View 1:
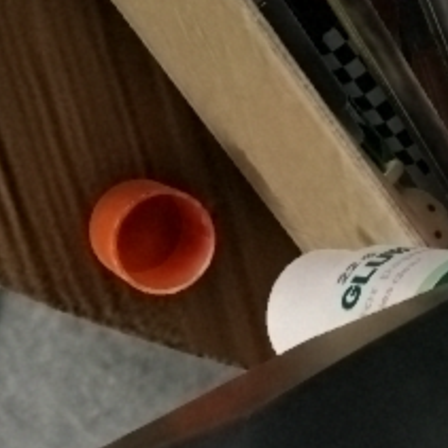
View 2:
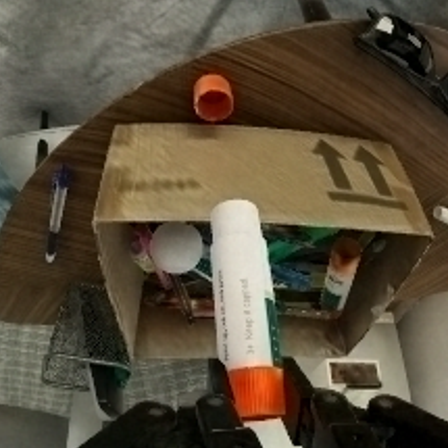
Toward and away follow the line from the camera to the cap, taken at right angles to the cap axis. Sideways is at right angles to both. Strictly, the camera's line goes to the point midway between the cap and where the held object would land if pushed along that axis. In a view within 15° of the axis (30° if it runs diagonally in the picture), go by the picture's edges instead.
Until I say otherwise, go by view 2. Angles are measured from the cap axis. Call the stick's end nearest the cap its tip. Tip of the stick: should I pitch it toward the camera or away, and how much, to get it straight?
Away, 9°
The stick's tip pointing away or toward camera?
toward
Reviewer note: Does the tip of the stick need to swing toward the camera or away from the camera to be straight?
The tip needs to swing 9° away from the camera.
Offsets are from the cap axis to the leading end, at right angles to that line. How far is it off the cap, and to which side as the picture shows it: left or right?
3.7 mm to the right
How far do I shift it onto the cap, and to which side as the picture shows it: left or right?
3.7 mm to the left
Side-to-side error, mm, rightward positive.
3.7 mm
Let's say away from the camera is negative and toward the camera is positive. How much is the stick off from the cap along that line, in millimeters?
-1.9 mm
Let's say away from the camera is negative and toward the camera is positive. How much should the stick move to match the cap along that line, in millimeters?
+1.9 mm
